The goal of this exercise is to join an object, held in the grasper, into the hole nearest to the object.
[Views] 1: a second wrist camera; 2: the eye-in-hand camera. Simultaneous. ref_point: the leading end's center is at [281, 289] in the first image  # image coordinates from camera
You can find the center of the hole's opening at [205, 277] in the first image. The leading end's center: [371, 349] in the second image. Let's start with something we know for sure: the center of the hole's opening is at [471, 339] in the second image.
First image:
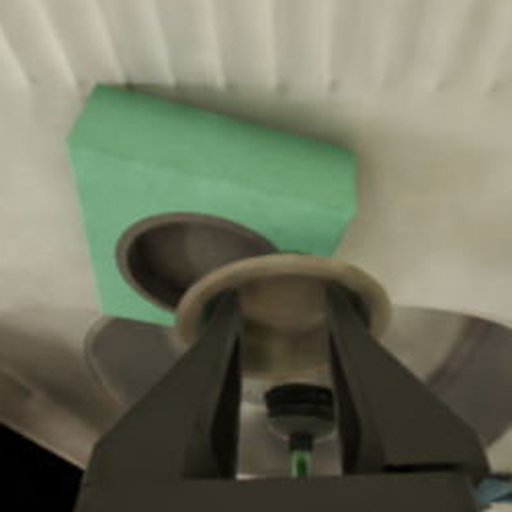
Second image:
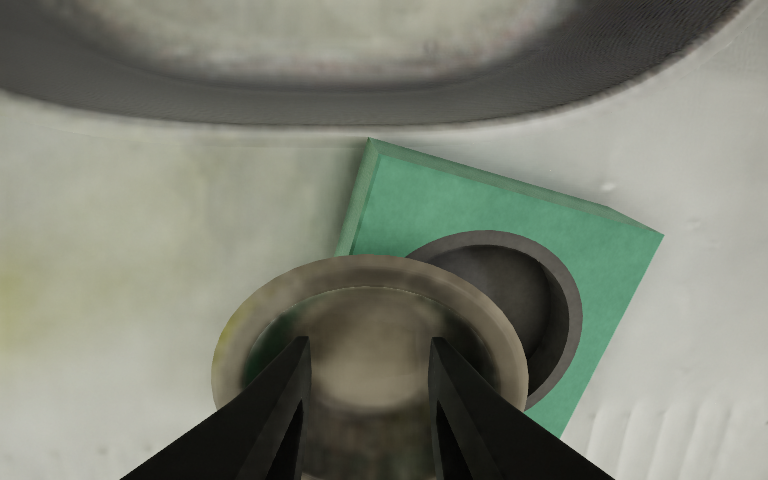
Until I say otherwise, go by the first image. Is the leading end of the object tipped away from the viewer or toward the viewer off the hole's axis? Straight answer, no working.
Away
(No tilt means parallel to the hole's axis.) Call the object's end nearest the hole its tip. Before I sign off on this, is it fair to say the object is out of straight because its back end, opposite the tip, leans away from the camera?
No
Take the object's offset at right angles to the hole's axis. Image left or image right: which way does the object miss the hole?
Image right
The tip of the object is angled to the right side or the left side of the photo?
It is angled to the left side.
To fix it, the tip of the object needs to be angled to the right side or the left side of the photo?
It needs to be angled to the right side.
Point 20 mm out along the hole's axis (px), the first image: [195, 324]
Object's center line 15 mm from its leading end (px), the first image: [283, 325]
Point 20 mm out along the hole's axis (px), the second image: [497, 387]
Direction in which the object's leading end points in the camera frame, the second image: [0.00, -0.41, 0.91]
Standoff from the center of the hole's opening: 4 mm
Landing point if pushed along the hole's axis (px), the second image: [370, 341]
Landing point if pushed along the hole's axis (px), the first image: [282, 281]
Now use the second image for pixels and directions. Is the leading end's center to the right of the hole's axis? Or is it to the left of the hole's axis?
Left
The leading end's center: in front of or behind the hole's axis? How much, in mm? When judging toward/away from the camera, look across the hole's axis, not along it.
In front, 10 mm
